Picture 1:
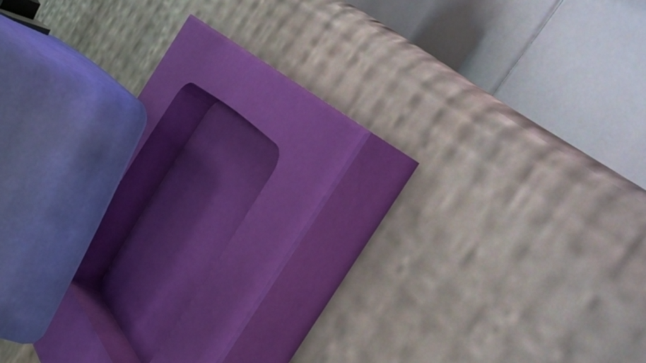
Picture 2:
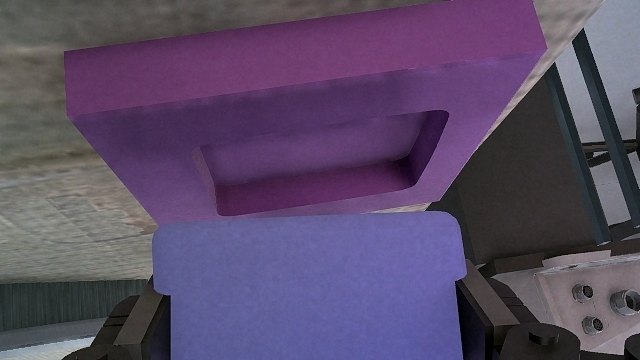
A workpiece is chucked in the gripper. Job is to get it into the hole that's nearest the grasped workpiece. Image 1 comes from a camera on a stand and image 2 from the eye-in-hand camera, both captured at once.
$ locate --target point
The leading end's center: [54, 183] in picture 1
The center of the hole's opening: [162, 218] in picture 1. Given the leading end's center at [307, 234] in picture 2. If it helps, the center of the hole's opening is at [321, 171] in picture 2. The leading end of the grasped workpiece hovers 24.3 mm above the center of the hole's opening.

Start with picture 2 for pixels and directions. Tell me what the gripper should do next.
Tilt the workpiece's rear end 7 degrees right and 6 degrees towards the camera, pivoting on its leading end. Shift the workpiece 7 mm right and 20 mm away from the camera. Then guide it straight in.
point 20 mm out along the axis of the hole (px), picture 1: [102, 189]
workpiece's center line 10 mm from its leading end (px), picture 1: [21, 173]
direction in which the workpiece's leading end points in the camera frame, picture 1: [0.72, 0.28, 0.64]
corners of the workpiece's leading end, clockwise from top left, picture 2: [150, 220], [464, 206], [411, 243], [199, 253]
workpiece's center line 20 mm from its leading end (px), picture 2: [310, 308]
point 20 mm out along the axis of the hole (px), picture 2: [332, 231]
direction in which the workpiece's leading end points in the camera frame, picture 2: [-0.05, -0.98, 0.21]
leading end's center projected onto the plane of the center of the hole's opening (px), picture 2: [293, 152]
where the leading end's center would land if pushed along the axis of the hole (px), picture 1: [125, 217]
